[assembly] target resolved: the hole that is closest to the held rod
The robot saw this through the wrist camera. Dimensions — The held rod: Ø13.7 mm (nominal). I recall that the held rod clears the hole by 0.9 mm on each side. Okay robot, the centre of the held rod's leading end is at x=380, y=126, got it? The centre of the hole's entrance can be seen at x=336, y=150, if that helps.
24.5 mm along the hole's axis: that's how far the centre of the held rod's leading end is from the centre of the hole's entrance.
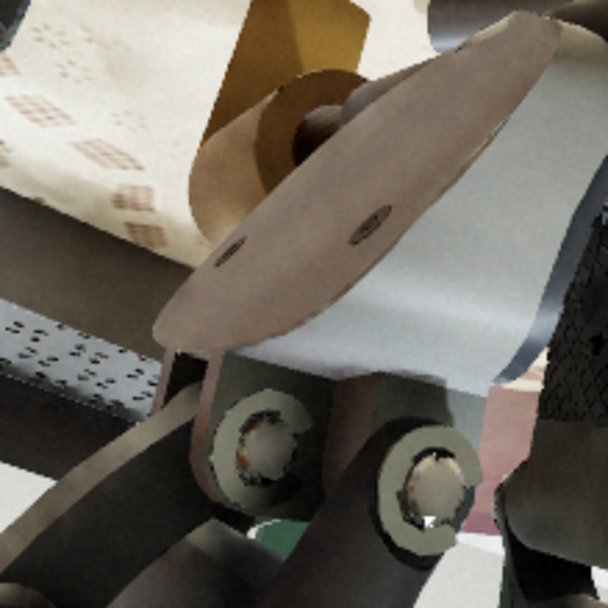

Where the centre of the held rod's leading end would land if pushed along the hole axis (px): x=327, y=152
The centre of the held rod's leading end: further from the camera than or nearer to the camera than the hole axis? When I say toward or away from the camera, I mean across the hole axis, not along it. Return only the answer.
Nearer
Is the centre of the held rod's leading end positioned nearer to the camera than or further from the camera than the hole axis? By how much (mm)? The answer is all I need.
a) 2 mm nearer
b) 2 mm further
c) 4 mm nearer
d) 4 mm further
a
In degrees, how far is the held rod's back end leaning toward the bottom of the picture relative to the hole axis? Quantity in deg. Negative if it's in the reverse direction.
3.7
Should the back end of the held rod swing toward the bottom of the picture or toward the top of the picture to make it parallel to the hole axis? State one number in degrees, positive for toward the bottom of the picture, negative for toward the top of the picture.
-3.7
